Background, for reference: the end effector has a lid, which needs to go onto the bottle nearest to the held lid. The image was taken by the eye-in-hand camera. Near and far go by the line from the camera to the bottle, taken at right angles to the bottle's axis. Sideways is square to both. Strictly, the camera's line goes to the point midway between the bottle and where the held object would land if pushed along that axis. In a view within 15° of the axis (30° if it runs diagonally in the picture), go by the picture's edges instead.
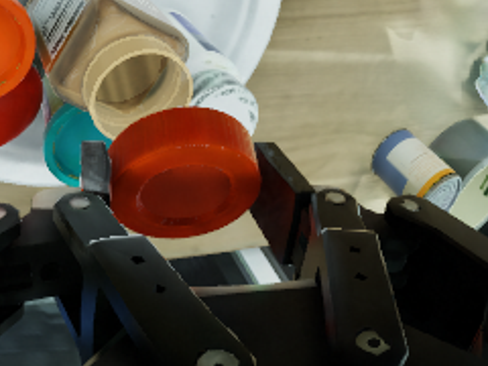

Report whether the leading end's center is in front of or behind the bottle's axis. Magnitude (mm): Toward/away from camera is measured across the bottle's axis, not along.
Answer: Behind, 2 mm
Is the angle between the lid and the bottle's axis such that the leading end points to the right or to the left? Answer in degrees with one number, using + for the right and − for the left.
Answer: 16.7
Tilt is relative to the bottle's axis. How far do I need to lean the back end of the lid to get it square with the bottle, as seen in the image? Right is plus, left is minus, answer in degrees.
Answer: 16.7°
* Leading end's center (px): (179, 159)
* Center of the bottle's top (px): (142, 98)
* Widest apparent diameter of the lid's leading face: 148 px
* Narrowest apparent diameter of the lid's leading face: 96 px
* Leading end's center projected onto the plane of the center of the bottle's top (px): (144, 103)
